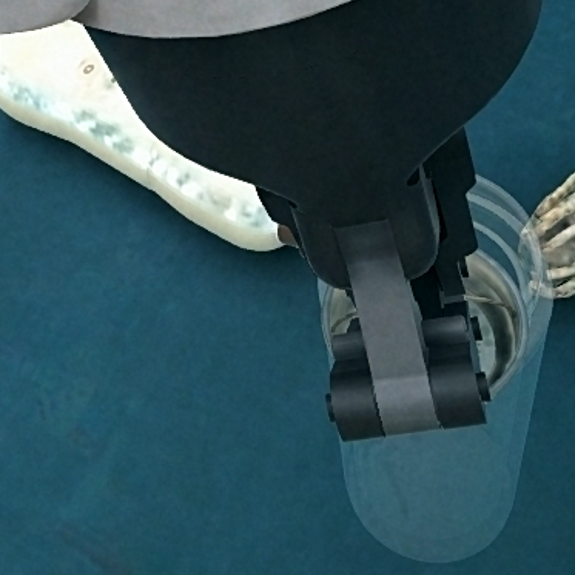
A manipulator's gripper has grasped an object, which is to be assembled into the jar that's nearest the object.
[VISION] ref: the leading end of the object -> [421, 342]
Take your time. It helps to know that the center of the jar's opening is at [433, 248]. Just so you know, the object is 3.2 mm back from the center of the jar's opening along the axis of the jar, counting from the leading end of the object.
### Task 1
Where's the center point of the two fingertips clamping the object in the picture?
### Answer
[423, 311]
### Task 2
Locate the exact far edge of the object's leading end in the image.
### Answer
[423, 272]
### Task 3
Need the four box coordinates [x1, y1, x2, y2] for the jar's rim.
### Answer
[339, 171, 531, 334]
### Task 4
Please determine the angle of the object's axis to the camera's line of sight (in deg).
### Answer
26.0°
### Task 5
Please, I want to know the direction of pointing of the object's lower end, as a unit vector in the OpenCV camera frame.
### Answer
[0.20, 0.62, 0.76]
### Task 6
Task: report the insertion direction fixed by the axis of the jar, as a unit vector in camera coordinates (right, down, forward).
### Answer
[0.22, 0.61, 0.76]
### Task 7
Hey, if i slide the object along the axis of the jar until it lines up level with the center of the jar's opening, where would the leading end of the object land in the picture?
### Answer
[421, 348]
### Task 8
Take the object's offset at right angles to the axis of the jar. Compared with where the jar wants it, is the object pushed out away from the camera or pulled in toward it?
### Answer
Pulled in
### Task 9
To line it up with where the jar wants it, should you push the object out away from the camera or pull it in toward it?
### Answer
Push out
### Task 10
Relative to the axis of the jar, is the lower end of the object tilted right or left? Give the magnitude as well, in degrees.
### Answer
Left, 0.9°
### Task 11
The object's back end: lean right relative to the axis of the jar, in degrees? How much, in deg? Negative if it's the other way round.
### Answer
0.9
